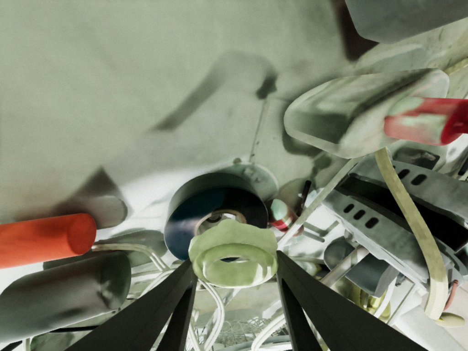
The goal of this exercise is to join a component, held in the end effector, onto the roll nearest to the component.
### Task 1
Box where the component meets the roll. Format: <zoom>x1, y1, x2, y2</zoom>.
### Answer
<zoom>180, 120, 370, 310</zoom>
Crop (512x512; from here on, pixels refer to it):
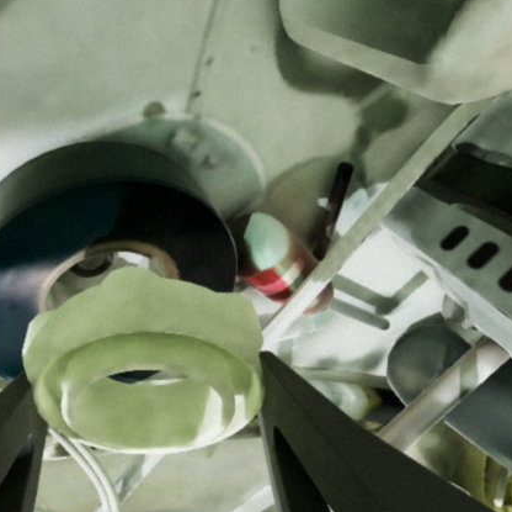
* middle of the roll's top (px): (108, 301)
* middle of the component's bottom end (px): (148, 348)
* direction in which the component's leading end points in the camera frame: [0.00, -0.53, 0.85]
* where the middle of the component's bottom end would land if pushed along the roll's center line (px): (129, 285)
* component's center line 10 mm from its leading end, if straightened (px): (159, 388)

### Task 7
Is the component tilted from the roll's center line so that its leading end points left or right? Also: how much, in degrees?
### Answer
right, 15°

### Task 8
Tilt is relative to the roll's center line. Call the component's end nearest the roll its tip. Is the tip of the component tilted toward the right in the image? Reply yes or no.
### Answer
yes

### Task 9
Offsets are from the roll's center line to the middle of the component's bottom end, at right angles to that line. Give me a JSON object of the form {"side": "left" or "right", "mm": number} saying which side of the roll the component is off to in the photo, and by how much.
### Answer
{"side": "right", "mm": 7}

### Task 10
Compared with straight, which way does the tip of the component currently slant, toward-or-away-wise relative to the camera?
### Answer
Toward the camera

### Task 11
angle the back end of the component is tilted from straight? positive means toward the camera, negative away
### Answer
-3°

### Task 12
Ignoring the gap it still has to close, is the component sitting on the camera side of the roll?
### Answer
Yes

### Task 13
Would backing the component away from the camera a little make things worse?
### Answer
No
